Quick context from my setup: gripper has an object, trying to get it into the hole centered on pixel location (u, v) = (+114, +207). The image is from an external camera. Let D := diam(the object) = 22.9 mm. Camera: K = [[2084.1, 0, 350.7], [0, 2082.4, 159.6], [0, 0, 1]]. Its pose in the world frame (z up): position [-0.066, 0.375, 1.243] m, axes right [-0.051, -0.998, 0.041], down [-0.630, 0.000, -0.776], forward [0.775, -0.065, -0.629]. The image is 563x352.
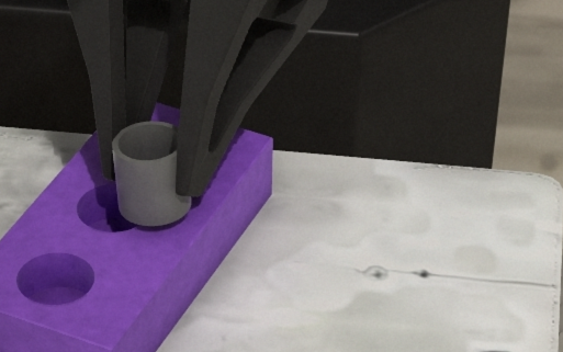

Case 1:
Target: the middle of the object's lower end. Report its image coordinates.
(155, 204)
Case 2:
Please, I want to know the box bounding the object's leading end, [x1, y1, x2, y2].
[118, 182, 191, 225]
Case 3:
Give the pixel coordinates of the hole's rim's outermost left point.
(76, 209)
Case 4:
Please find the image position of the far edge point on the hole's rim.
(113, 184)
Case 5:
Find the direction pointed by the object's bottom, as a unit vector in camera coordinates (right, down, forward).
[0.02, 0.81, 0.58]
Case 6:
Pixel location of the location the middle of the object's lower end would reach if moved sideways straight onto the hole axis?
(113, 200)
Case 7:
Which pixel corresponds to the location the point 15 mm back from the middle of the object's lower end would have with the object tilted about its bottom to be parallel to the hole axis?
(154, 167)
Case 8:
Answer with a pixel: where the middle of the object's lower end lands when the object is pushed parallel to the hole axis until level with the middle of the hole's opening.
(155, 211)
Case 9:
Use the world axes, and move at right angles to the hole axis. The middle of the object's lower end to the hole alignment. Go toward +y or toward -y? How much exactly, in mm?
13.1 mm +y
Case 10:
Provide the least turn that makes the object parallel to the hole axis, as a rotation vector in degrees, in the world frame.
[3, -4, 0]
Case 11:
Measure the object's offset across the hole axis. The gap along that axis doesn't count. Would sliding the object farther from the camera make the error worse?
No
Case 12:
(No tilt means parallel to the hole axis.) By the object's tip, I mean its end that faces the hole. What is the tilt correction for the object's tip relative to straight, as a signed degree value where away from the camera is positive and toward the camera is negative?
+4°
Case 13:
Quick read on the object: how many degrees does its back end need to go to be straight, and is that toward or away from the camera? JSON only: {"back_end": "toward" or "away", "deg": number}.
{"back_end": "toward", "deg": 4}
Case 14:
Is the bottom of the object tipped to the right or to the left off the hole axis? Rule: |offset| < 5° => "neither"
neither
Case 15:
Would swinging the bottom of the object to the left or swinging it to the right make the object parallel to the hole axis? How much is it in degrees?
3° left
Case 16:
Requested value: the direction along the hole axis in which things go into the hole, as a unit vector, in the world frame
[0.00, 0.00, -1.00]
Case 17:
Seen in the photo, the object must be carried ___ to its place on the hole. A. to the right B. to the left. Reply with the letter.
B
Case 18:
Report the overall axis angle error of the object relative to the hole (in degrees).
5
